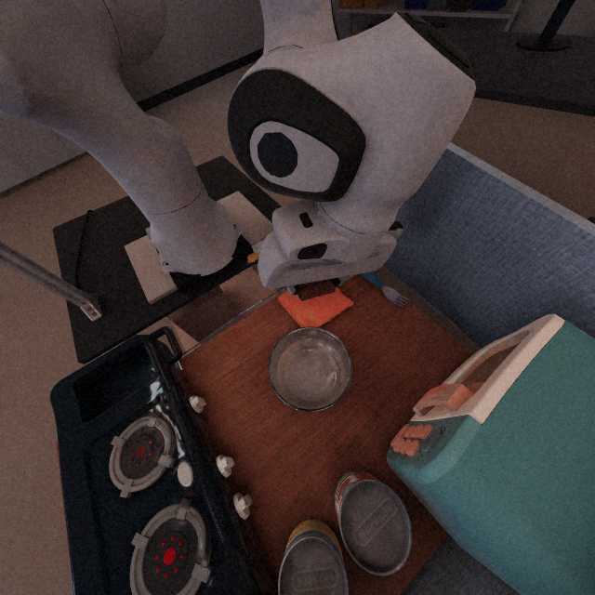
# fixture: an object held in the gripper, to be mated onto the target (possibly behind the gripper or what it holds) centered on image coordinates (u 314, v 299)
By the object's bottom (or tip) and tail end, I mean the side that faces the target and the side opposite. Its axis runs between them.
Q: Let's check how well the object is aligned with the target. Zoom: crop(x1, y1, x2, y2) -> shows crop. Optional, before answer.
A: crop(230, 250, 380, 400)
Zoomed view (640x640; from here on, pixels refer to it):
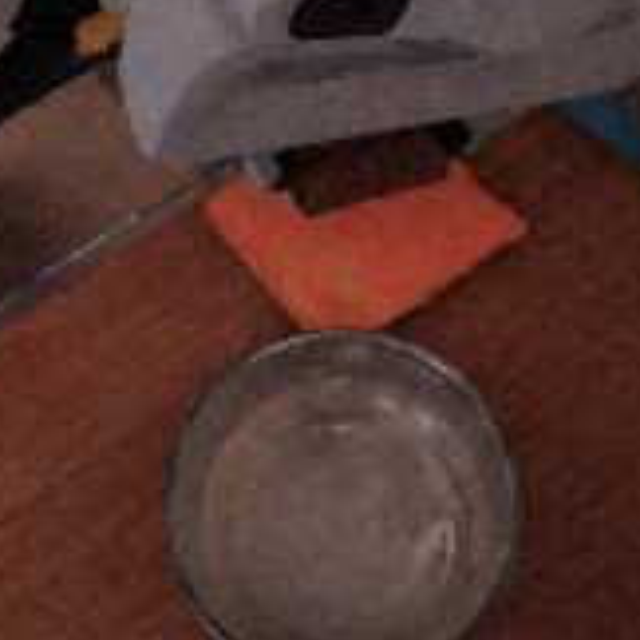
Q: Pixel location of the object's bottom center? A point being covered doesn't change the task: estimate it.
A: (359, 167)
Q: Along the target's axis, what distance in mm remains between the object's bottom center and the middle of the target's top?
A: Unclear from this far: about 11 to 55 mm. A closer look would settle it.
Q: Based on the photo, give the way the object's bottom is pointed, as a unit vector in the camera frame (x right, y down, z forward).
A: [-0.17, 0.61, 0.77]
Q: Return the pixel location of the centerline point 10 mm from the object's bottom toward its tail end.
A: (365, 150)
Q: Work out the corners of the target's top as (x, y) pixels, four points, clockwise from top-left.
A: (197, 195), (376, 77), (532, 226), (342, 369)
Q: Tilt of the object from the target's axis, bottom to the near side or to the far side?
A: near side
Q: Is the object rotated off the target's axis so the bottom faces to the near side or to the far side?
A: near side
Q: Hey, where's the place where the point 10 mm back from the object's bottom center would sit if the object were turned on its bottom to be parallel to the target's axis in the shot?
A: (359, 153)
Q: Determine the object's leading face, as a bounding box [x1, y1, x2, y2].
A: [267, 119, 450, 220]
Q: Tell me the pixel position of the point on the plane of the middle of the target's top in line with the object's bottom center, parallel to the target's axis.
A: (361, 215)
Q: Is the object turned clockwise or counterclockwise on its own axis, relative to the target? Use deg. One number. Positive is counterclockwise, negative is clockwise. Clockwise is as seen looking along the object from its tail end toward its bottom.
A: -12
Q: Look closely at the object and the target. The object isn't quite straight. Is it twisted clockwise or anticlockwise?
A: clockwise
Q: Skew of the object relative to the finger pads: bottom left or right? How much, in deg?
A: Hard to tell from this view: somewhere between 19° left and 13° right. A closer look or another angle would help.
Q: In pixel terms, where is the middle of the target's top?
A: (361, 211)
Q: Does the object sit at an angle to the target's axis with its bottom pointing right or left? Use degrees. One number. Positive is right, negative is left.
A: -14
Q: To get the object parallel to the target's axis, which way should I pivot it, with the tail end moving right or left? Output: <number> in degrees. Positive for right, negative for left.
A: -14
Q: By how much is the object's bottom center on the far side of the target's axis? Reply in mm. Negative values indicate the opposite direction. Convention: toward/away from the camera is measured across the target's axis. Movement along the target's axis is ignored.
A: -2.3
